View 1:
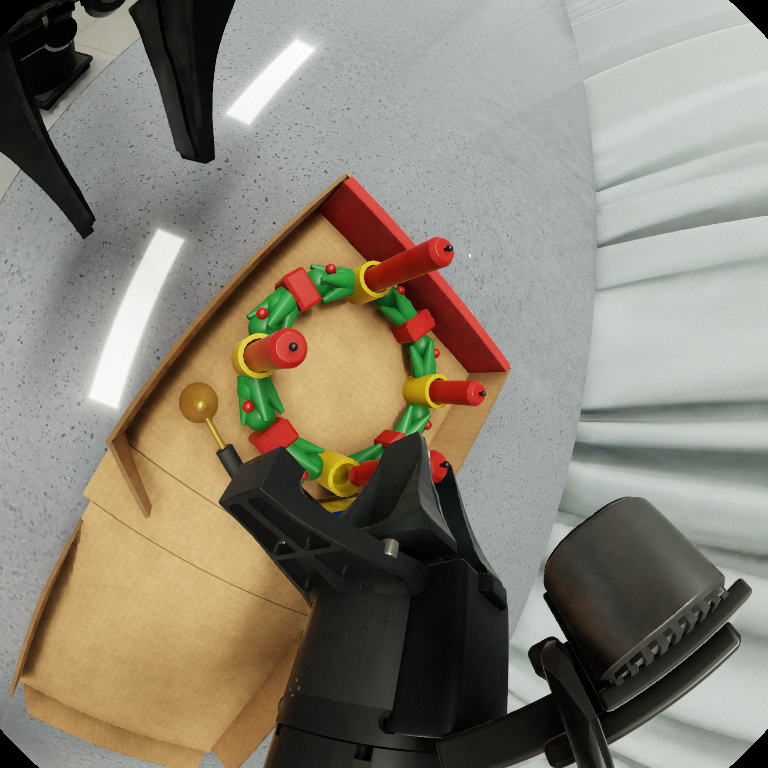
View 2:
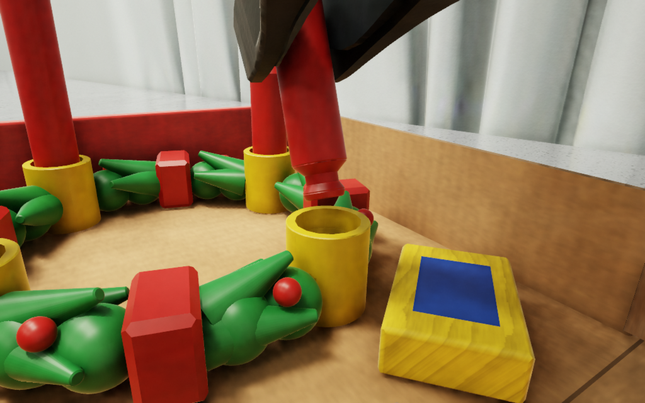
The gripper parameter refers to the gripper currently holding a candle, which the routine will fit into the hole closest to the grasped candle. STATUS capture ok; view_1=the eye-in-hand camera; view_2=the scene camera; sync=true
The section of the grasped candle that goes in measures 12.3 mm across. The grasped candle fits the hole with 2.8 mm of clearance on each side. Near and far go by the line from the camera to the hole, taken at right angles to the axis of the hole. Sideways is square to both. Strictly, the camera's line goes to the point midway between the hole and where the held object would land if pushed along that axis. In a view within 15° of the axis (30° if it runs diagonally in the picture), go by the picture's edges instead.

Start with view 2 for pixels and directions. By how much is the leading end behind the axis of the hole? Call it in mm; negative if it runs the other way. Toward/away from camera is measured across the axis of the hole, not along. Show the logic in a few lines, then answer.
View 2: leading end at (325, 198), hole at (328, 220)
View 1: leading end at (355, 476), hole at (346, 478)
Let g be the gap along the axis, d the offset away from view 2's camera, and s the offset to the right in view 2
s ≈ -1.1 mm
In view 2 it looks 6.3 mm out along the axis: 0.92 g + 0.39 d = 6.3
In view 1 it looks -3.5 mm across the axis (down is positive): -0.76 d + 0.65 s = -3.5
Solving: g = 5.3 mm, d = 3.7 mm
So: 3.7

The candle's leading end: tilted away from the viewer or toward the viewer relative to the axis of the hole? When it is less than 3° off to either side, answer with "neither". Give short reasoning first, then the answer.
If it were straight, the candle would be seen about 70° from end-on
It's seen about 89° from end-on
Its rear end leans 89 - 70 = 19° away from the viewer, so its leading end points toward the viewer
So: toward

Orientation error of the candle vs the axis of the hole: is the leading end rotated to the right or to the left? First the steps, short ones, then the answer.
Leading end at (325, 198)
30 mm back along its center line: (308, 94)
If it were straight, that would be at (327, 90)
The difference has a component of 19.7 px to the left
At about 3.65 px/mm, that's 19.7 / 3.65 = 5.4 mm
Its rear end leans asin(5.4 / 30) = 10° that way, so its leading end points to the right
So: right

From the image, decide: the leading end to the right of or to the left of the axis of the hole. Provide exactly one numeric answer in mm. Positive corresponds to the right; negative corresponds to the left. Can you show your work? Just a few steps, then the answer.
Leading end at (325, 198), hole at (328, 220)
Gap along the axis ≈ 5.3 mm
Pushed straight in, it lands at (324, 215)
Its miss has a component of 3.7 px to the left
Scale that way ≈ 3.48 px/mm
Offset = 3.7 / 3.48 = 1.1 mm
So: -1.1
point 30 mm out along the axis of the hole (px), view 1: (372, 491)
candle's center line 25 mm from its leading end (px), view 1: (386, 472)
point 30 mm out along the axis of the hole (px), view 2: (330, 113)
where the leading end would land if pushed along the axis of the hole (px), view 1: (351, 474)

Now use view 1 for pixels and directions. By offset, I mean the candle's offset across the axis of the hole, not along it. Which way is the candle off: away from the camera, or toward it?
away

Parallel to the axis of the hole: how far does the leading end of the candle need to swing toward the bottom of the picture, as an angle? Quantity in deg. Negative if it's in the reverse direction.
-21

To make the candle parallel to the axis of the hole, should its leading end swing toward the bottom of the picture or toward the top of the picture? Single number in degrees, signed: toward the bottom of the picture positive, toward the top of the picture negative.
-21
